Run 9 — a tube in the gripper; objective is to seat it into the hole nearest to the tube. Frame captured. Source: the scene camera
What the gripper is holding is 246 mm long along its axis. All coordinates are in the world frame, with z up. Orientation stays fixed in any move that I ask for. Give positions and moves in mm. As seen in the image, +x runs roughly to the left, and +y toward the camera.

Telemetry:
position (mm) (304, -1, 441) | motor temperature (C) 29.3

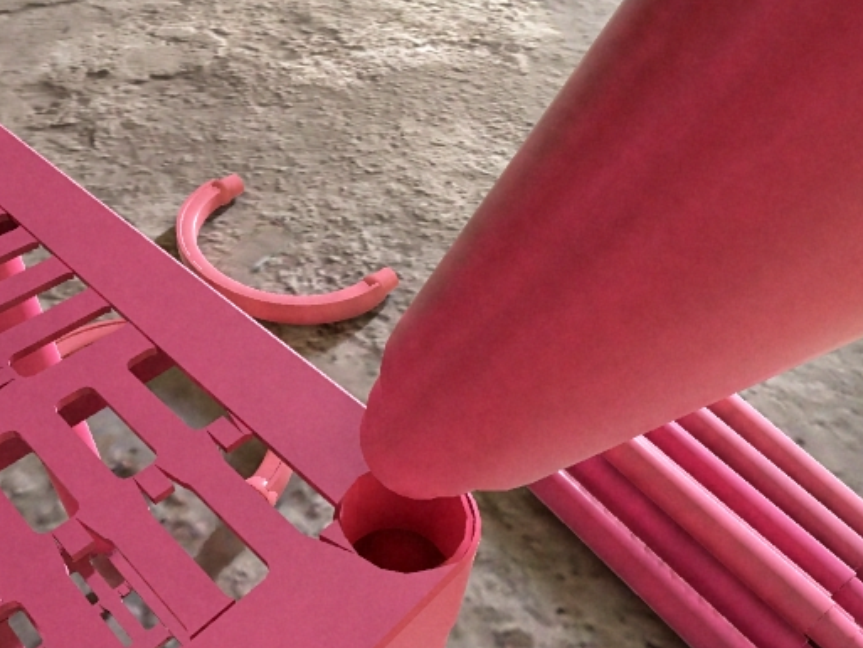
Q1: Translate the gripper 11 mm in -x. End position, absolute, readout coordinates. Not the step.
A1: (293, -1, 441)
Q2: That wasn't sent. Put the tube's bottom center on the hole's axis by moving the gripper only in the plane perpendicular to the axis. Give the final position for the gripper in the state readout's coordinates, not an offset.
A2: (305, -1, 441)
